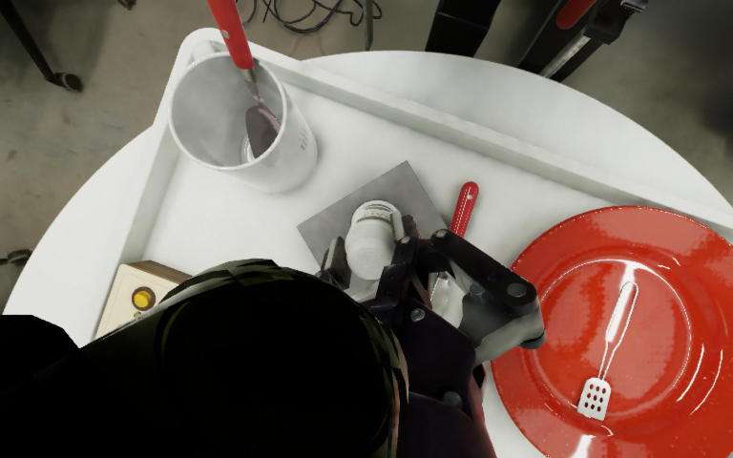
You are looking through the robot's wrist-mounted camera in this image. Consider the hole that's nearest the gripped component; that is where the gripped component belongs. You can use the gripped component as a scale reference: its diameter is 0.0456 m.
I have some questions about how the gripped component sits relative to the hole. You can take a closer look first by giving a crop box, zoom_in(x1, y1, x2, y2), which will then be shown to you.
zoom_in(310, 160, 440, 290)
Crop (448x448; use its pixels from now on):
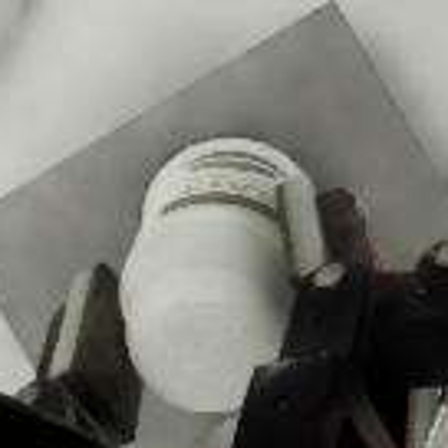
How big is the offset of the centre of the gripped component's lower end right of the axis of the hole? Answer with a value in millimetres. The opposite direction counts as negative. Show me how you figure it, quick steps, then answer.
Leading end at x=231, y=226, hole at x=229, y=224
Gap along the axis ≈ 10.7 mm
Pushed straight in, it lands at x=231, y=226
Its miss has a component of 2.3 px right
Scale that way ≈ 3.78 px/mm
Offset = 2.3 / 3.78 = 0.6 mm
=> +0.6
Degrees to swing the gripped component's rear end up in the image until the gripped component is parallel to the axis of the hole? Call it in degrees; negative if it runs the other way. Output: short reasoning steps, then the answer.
Leading end at x=231, y=226
50 mm back along its center line: x=213, y=305
If it were straight, that would be at x=235, y=224
The difference has a component of 81.7 px down in the image
At about 5.06 px/mm, that's 81.7 / 5.06 = 16.1 mm
Its rear end leans asin(16.1 / 50) = 19° that way, so its leading end points up in the image
=> +19
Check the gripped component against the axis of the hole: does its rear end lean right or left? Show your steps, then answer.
Leading end at x=231, y=226
50 mm back along its center line: x=213, y=305
If it were straight, that would be at x=235, y=224
The difference has a component of 21.5 px left
At about 5.07 px/mm, that's 21.5 / 5.07 = 4.2 mm
Its rear end leans asin(4.2 / 50) = 5° that way, so its leading end points right
=> Left
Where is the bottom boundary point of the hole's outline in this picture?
x=229, y=315
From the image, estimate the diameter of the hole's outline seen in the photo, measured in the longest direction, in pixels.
183 px
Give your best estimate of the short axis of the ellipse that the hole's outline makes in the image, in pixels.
181 px
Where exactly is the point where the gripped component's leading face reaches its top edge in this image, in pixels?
x=229, y=137
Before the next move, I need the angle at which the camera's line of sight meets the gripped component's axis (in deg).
19°
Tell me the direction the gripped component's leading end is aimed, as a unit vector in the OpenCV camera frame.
[0.11, -0.33, 0.94]
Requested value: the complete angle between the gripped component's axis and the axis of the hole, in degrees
19°
